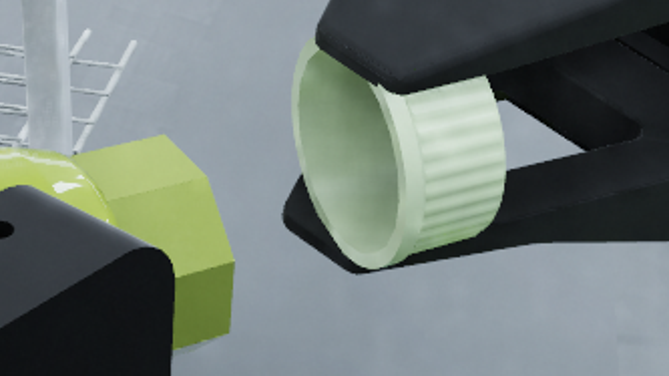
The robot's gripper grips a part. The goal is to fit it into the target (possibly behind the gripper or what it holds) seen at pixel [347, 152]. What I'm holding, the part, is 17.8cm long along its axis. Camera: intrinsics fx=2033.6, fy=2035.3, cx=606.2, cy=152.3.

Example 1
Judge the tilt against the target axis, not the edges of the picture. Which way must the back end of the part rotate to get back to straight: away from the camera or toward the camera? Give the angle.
Away from the camera, 5°
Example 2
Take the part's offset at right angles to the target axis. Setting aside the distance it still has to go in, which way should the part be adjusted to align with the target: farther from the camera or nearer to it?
Farther
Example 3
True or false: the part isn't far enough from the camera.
True
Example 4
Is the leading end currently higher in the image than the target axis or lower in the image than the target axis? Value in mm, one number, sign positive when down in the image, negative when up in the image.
+5.7
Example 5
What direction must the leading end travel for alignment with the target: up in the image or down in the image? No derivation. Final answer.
Up
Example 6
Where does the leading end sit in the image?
[181, 243]
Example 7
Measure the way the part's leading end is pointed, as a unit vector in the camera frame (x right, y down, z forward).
[0.78, -0.22, 0.59]
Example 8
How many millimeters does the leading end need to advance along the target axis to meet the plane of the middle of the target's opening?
30.3 mm
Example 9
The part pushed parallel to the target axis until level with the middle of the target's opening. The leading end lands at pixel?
[401, 183]
